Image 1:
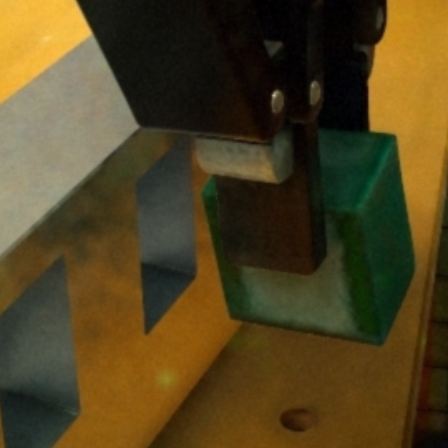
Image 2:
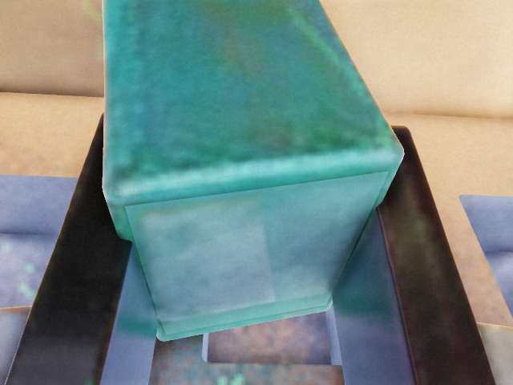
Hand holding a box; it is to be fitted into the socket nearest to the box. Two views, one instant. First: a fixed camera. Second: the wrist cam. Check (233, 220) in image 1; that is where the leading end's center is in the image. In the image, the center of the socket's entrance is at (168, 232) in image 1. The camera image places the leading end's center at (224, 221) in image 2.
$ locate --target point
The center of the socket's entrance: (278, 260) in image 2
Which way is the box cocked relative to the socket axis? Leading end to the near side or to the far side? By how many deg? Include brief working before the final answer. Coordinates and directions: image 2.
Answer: Leading end at (224, 221)
30 mm back along its center line: (224, 91)
If it were straight, that would be at (228, 81)
The difference has a component of 10.1 px to the near side
At about 4.41 px/mm, that's 10.1 / 4.41 = 2.3 mm
Its rear end leans asin(2.3 / 30) = 4° that way, so its leading end points to the far side
Final answer: far side, 4 deg

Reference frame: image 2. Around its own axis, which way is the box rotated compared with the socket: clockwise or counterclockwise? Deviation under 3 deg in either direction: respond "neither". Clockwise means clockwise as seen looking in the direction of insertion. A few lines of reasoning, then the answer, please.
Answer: Across its leading end, its midline runs from (148, 232) to (296, 211)
Matched to the socket, that would run from (149, 219) to (298, 224)
So it's rolled about 12° counterclockwise
Final answer: counterclockwise

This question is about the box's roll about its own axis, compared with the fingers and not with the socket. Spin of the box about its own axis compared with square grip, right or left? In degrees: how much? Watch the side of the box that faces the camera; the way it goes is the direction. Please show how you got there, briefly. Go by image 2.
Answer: Across its leading end, its midline runs from (148, 232) to (296, 211)
Square in the fingers, that would run from (149, 219) to (298, 224)
So it's rolled about 12° right
Final answer: right, 12 deg
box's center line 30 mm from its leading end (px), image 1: (354, 237)
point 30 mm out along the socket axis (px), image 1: (287, 259)
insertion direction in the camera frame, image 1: [-0.86, -0.17, 0.48]
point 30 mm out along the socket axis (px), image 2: (299, 152)
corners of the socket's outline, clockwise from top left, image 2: (214, 183), (334, 188), (365, 366), (199, 362)
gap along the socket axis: 11.8 mm
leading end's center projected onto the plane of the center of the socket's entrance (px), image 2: (223, 257)
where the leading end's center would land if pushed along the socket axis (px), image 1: (188, 211)

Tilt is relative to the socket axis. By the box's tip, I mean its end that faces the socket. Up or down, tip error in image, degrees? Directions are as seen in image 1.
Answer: Down 4°

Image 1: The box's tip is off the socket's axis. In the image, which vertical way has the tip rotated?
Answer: Down
